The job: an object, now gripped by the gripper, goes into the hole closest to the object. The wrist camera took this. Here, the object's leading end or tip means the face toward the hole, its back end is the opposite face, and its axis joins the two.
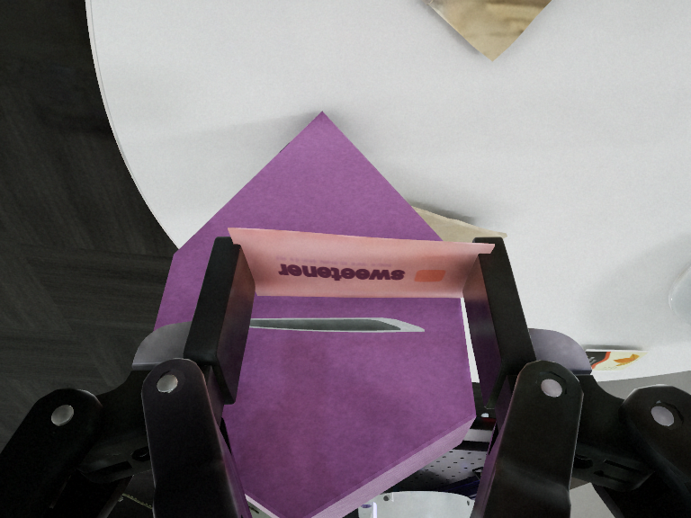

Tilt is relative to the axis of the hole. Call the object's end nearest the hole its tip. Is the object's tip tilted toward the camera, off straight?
No.

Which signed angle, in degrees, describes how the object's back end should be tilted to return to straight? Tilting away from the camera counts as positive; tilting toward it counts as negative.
+5°

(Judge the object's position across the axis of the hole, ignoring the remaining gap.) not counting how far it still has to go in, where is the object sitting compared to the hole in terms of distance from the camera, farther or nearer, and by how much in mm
nearer, 7 mm

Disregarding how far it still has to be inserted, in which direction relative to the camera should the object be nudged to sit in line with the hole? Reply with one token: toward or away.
away

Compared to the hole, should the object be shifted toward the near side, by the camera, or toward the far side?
Toward the far side, 7 mm.

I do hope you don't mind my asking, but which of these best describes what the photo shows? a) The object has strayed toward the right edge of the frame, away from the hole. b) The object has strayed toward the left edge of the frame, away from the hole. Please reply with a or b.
a

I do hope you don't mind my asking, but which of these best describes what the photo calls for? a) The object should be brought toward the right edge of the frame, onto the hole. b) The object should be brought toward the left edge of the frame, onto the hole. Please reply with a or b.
b

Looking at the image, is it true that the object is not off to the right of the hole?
No
